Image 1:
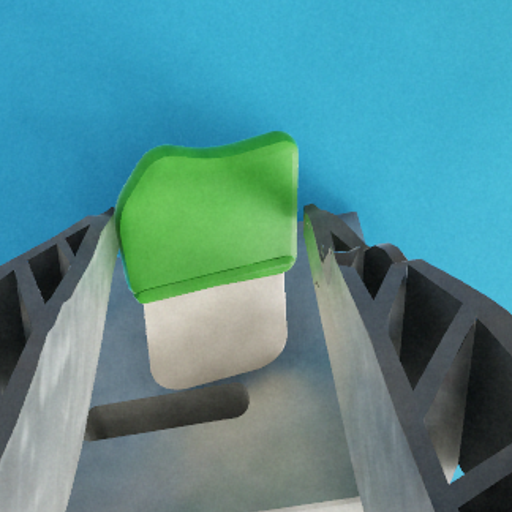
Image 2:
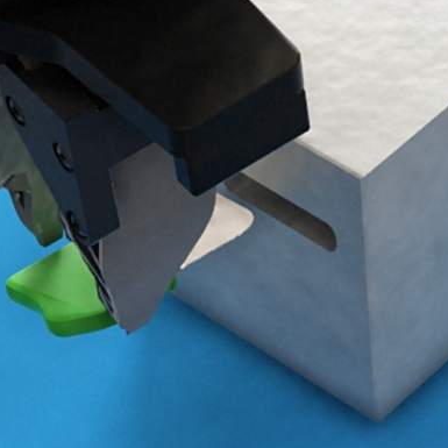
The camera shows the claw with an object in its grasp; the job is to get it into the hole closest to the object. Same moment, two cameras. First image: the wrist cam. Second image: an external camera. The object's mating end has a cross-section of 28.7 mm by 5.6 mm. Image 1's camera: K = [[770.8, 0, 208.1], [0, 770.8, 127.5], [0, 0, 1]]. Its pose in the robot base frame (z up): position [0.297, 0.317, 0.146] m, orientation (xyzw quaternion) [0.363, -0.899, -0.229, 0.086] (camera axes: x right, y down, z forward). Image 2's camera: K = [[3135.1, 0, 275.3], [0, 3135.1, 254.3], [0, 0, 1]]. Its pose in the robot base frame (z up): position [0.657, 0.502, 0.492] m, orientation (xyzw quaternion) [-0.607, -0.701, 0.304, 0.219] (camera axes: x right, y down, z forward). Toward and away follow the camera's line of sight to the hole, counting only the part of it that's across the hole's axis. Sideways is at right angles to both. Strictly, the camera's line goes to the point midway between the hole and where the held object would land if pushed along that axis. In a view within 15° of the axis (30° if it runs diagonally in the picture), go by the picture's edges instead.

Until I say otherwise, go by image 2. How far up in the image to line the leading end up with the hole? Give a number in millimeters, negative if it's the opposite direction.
-7.2
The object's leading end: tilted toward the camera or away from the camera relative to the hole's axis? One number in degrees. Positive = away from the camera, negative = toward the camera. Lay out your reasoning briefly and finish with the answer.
If it were straight, the object would be seen about 61° from end-on
It's seen about 67° from end-on
Its back end leans 67 - 61 = 6° away from the camera, so its leading end points toward the camera
=> -6
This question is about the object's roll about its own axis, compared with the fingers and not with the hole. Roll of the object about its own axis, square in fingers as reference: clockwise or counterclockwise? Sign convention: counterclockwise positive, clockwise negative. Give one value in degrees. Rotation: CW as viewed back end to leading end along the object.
16
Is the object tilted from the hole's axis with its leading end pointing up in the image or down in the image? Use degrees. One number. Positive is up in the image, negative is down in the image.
-8
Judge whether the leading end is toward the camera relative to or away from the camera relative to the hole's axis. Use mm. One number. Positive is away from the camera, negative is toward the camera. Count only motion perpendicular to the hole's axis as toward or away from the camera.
9.2
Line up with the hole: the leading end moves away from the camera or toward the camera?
Toward
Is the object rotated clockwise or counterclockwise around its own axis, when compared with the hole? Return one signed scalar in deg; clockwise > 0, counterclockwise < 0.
-17
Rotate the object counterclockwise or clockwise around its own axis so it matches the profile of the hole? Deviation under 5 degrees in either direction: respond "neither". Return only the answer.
Clockwise
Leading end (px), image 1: (222, 378)
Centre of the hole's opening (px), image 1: (163, 411)
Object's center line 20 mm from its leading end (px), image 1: (215, 290)
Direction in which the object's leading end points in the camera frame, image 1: [0.07, 0.88, 0.47]
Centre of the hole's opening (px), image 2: (278, 207)
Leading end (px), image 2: (230, 200)
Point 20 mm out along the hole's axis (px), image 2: (210, 264)
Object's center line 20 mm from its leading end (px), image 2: (150, 247)
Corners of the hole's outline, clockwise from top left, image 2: (219, 159), (335, 228), (337, 256), (222, 187)
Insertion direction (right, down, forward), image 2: [0.67, -0.56, 0.48]
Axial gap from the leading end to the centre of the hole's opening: 2.3 mm
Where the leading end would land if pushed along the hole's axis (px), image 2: (238, 194)
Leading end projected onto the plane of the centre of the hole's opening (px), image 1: (225, 387)
